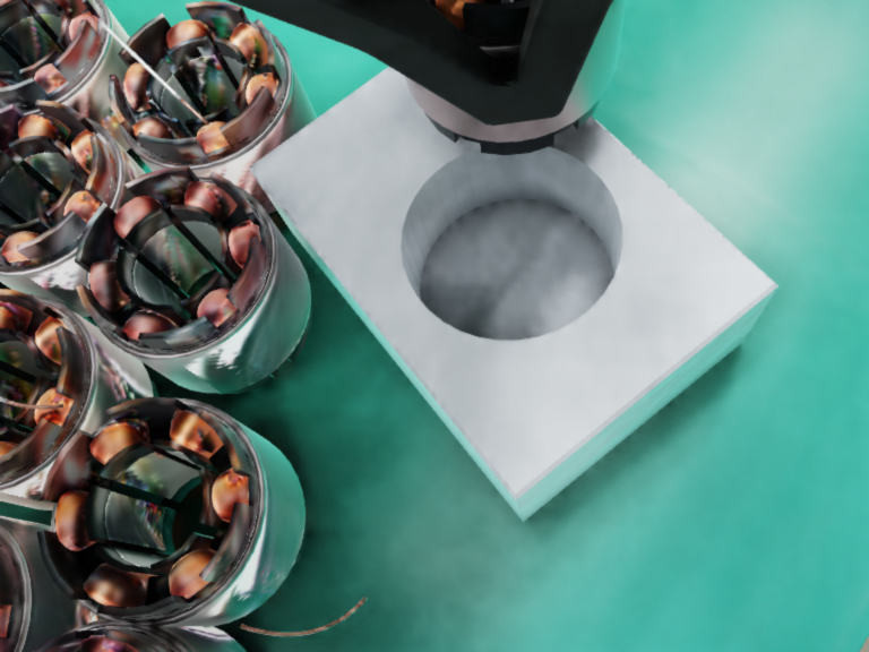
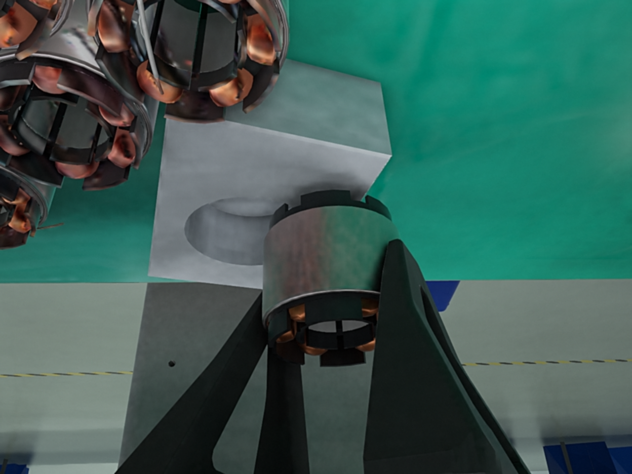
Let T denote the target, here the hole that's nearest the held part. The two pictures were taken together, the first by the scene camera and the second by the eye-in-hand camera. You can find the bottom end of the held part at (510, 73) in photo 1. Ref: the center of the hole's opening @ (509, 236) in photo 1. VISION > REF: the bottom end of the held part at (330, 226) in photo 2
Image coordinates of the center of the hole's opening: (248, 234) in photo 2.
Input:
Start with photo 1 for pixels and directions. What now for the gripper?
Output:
Shift the held part 3.6 mm left and 34.1 mm toward the camera. Then guide it straight in.
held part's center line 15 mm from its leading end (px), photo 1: (507, 24)
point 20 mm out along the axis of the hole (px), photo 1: (503, 187)
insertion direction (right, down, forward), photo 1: [0.15, 0.35, 0.92]
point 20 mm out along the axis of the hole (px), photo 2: (246, 282)
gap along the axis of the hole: 9.3 mm
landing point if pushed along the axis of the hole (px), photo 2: (328, 204)
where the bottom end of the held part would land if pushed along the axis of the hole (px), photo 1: (512, 100)
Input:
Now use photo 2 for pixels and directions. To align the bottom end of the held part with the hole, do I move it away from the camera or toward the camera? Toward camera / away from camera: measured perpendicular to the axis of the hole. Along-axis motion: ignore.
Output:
away
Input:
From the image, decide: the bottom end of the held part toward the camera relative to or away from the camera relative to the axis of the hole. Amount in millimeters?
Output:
toward, 18.8 mm
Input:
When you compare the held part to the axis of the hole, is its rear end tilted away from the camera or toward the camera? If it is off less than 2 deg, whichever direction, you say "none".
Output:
none
